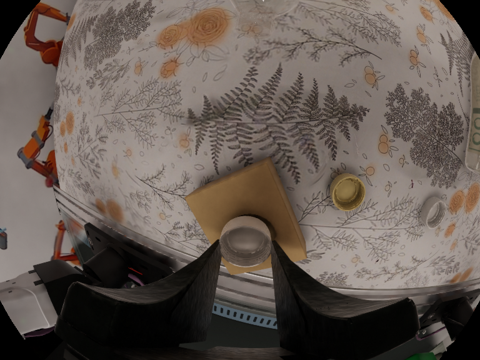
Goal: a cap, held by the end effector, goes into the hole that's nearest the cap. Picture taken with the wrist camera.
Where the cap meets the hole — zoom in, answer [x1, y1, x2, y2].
[200, 190, 300, 290]
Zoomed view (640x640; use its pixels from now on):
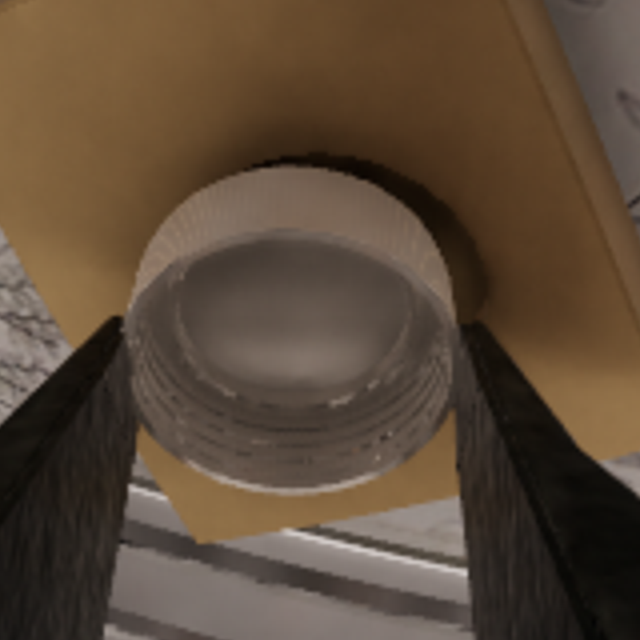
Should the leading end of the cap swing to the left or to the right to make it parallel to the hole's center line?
Right
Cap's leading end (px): (293, 295)
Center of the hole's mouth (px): (331, 292)
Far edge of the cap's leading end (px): (253, 405)
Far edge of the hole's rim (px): (288, 400)
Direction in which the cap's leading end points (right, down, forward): [0.06, -0.30, 0.95]
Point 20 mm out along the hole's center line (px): (298, 383)
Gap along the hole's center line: 4.4 mm
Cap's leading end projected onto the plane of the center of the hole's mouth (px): (301, 276)
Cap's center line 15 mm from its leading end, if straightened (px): (265, 363)
